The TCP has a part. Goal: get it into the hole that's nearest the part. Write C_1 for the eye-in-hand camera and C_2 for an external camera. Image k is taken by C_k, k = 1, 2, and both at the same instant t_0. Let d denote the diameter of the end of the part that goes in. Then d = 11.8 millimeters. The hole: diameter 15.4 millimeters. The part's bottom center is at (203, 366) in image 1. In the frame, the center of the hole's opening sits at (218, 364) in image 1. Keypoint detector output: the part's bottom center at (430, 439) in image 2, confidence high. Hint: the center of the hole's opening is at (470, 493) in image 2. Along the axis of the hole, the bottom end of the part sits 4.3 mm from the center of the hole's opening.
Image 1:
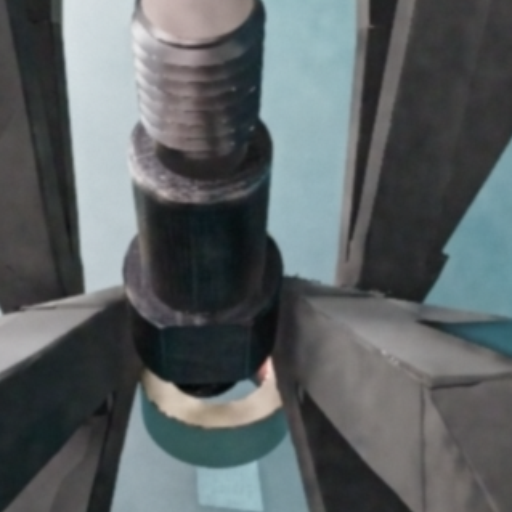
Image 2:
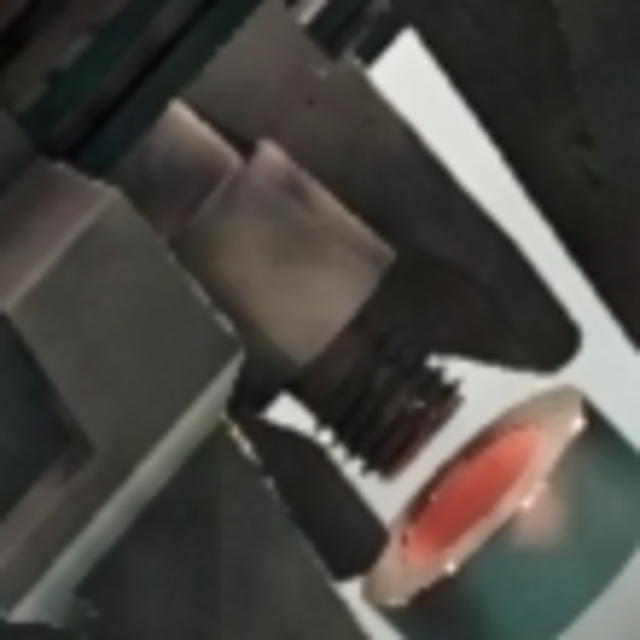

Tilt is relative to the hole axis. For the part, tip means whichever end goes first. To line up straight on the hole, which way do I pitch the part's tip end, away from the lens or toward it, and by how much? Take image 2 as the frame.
Away from the lens, 13°

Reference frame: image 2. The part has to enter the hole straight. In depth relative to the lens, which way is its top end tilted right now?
Away from the lens

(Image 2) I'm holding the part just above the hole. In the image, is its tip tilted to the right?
Yes

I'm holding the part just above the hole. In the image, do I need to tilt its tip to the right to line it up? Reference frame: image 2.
No

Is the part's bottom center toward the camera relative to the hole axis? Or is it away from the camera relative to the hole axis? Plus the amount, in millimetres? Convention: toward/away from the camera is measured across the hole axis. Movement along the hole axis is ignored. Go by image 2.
away, 5 mm
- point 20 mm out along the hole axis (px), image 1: (220, 269)
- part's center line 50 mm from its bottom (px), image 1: (198, 133)
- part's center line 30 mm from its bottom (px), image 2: (157, 200)
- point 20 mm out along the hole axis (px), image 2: (303, 325)
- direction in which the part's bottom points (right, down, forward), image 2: [0.75, 0.66, 0.07]
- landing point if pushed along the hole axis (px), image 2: (465, 475)
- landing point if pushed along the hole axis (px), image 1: (203, 385)

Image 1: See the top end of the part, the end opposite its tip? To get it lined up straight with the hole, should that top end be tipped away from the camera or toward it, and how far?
Away from the camera, 14 degrees.

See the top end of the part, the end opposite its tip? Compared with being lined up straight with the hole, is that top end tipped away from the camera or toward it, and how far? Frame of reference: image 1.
Toward the camera, 14 degrees.
